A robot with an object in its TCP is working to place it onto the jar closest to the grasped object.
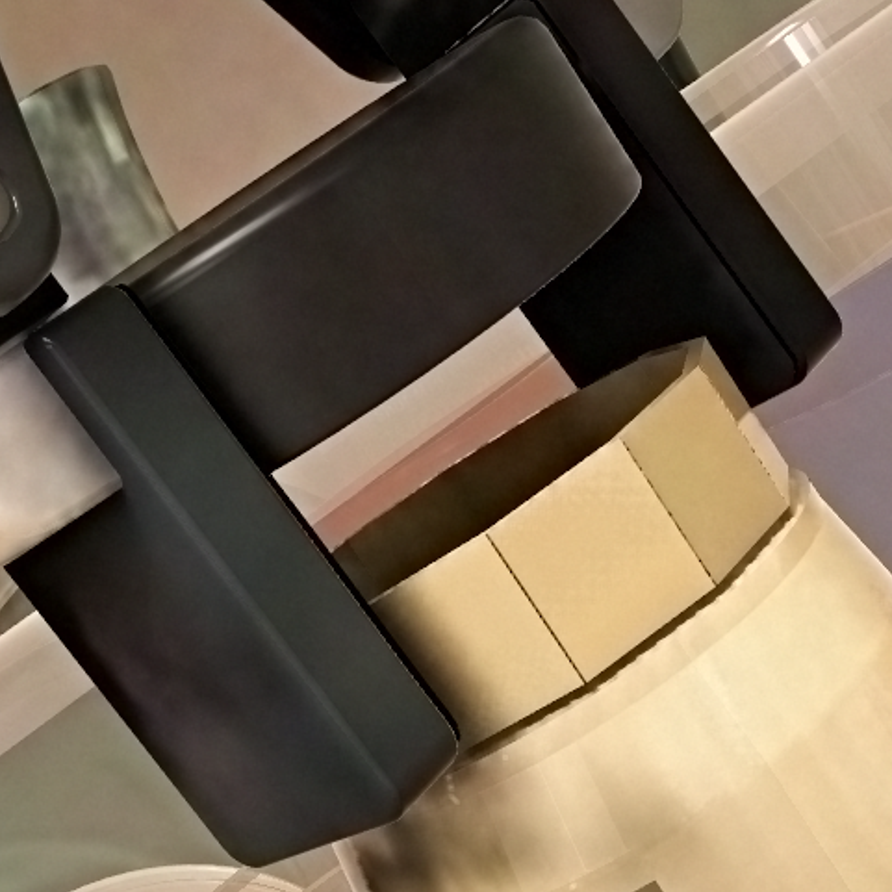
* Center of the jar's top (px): [461, 496]
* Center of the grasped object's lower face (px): [367, 365]
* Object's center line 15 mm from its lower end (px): [252, 196]
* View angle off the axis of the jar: 82°
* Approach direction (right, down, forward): [0.55, 0.82, 0.13]
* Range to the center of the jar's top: 15.5 cm
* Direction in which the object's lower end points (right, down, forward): [0.56, 0.81, 0.18]
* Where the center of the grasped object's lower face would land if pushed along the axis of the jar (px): [456, 498]
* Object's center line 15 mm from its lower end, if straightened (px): [254, 195]
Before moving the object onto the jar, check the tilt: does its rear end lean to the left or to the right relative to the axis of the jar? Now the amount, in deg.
Left, 1°
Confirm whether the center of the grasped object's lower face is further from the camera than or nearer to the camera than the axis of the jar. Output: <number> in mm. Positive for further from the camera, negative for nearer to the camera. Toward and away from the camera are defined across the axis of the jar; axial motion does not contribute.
0.5
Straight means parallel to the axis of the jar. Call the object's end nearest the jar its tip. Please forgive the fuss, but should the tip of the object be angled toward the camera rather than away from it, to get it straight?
Yes
